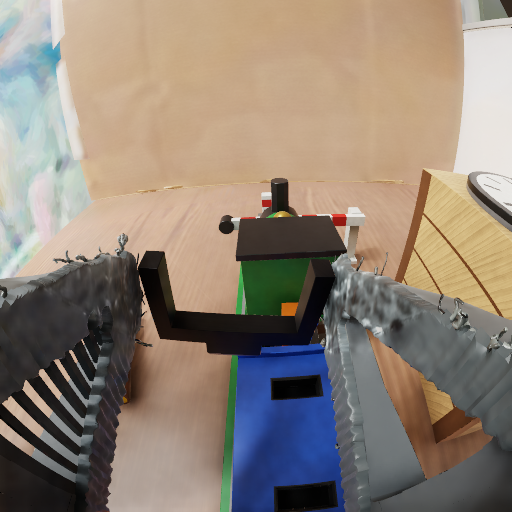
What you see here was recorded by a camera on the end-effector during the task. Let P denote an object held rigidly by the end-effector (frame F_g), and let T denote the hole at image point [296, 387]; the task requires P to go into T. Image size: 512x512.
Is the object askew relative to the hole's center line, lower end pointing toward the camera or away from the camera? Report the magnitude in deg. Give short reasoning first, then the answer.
Lower end at x=234, y=348
30 mm back along its center line: x=235, y=296
If it were straight, that would be at x=222, y=293
The difference has a component of 3.0 px toward the camera
At about 2.29 px/mm, that's 3.0 / 2.29 = 1.3 mm
Its rear end leans asin(1.3 / 30) = 2° that way, so its lower end points away from the camera
Final answer: Away, 2 degrees
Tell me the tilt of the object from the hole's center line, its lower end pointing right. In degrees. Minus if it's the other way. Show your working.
Lower end at x=234, y=348
30 mm back along its center line: x=235, y=296
If it were straight, that would be at x=222, y=293
The difference has a component of 13.7 px right
At about 3.25 px/mm, that's 13.7 / 3.25 = 4.2 mm
Its rear end leans asin(4.2 / 30) = 8° that way, so its lower end points left
Final answer: -8
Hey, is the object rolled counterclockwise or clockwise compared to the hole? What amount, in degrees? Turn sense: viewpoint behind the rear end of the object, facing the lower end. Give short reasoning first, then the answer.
Across its lower end, its midline runs from x=209, y=347 to x=258, y=349
Matched to the hole, that would run from x=209, y=346 to x=258, y=349
So it's rolled about 1° counterclockwise
Final answer: Counterclockwise, 1 degree
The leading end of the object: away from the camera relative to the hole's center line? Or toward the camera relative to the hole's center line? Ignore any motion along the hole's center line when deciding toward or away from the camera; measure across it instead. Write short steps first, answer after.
Lower end at x=234, y=348, hole at x=296, y=387
Gap along the axis ≈ 29.1 mm
Pushed straight in, it lands at x=241, y=381
Its miss has a component of 9.0 px away from the camera
Scale that way ≈ 1.85 px/mm
Offset = 9.0 / 1.85 = 4.9 mm
Final answer: Away
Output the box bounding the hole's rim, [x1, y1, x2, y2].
[272, 376, 321, 398]
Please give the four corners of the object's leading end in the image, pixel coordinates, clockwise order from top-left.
x=210, y=339, x=258, y=341, x=259, y=357, x=208, y=355
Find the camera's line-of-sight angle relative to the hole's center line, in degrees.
25 degrees
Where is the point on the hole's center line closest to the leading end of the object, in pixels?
x=301, y=355
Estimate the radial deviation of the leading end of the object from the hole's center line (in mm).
25.9 mm
